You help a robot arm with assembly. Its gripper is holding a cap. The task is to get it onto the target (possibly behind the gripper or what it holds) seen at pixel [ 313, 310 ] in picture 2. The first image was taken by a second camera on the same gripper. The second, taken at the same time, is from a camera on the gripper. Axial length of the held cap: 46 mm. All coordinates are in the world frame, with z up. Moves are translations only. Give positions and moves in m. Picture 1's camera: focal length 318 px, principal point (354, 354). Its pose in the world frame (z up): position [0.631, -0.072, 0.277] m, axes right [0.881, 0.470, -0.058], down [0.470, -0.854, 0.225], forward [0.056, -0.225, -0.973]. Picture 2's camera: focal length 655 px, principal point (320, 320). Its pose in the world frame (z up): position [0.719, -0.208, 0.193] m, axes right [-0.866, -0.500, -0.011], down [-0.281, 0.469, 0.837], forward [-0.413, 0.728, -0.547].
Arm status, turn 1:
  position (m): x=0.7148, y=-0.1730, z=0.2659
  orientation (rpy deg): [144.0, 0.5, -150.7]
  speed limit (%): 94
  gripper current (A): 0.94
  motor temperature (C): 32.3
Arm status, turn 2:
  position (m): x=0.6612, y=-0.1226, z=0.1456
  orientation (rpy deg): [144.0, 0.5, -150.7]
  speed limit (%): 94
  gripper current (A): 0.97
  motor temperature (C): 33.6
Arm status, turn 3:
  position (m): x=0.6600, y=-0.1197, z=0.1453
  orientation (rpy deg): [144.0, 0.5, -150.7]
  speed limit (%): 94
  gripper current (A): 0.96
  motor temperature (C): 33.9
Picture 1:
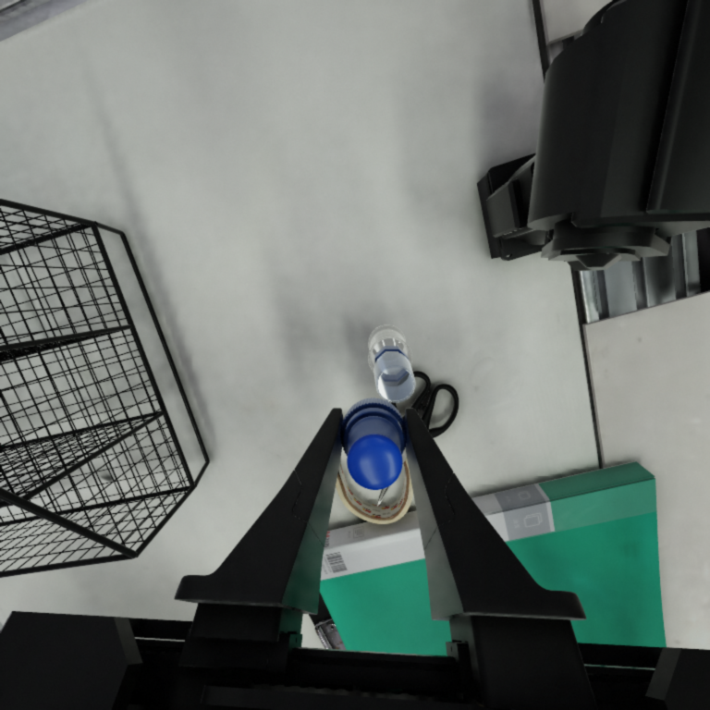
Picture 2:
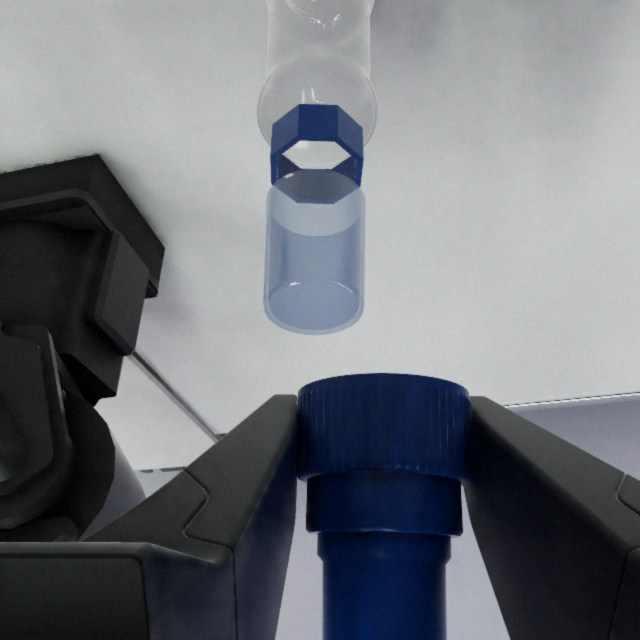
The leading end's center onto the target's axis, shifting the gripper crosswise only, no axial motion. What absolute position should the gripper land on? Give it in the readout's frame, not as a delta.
x=0.6641, y=-0.1032, z=0.1453
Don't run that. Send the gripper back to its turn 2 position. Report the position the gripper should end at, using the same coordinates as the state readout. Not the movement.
x=0.6612, y=-0.1226, z=0.1456
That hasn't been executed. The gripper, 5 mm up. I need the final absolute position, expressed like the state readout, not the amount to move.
x=0.6600, y=-0.1197, z=0.1503
